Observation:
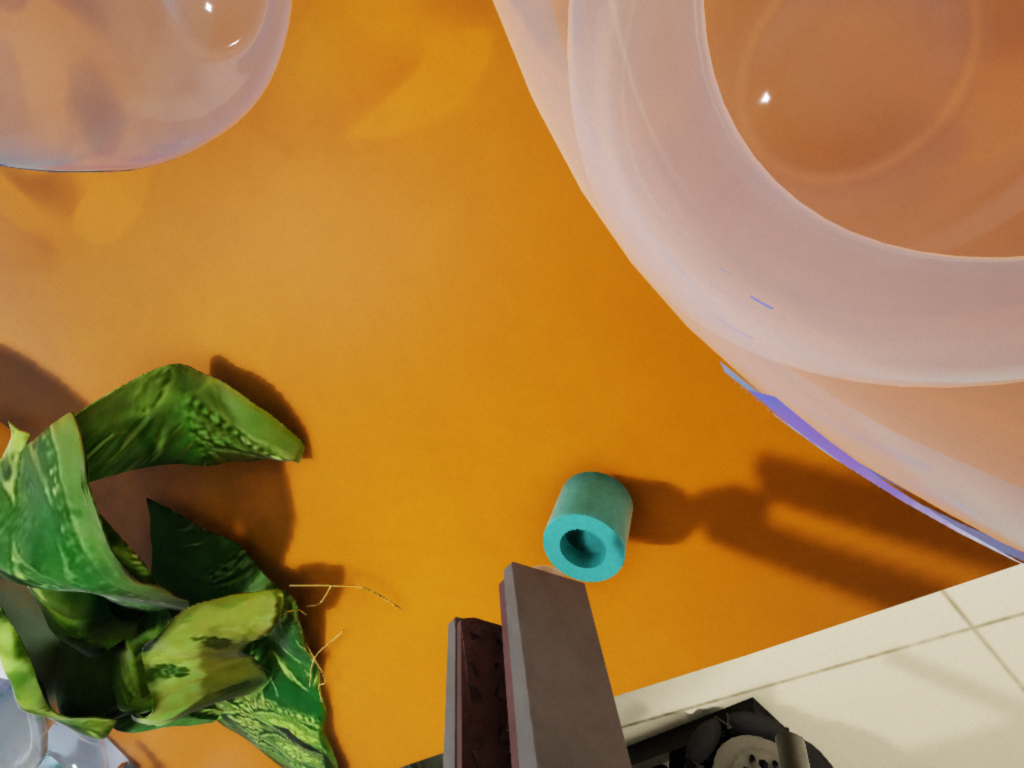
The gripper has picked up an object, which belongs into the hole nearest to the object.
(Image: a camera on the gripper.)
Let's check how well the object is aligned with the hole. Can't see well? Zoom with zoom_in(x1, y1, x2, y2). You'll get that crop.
zoom_in(480, 440, 670, 630)
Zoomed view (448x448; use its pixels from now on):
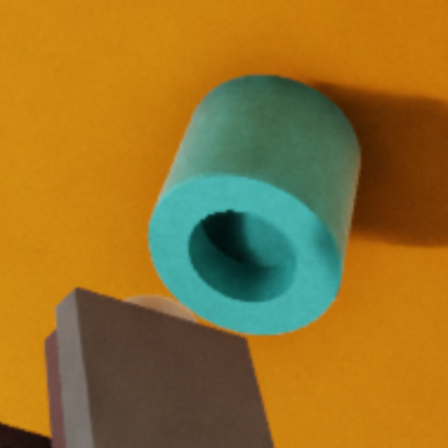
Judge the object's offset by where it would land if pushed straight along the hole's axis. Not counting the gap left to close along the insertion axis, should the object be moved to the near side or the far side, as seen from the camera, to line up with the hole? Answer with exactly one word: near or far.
far
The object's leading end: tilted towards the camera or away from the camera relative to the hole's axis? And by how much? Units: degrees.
Away, 1°
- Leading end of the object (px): [159, 331]
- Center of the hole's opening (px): [241, 257]
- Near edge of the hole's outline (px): [255, 215]
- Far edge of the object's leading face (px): [148, 370]
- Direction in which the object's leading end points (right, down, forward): [0.32, -0.35, 0.88]
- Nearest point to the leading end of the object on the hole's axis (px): [205, 384]
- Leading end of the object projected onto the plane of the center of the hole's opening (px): [202, 210]
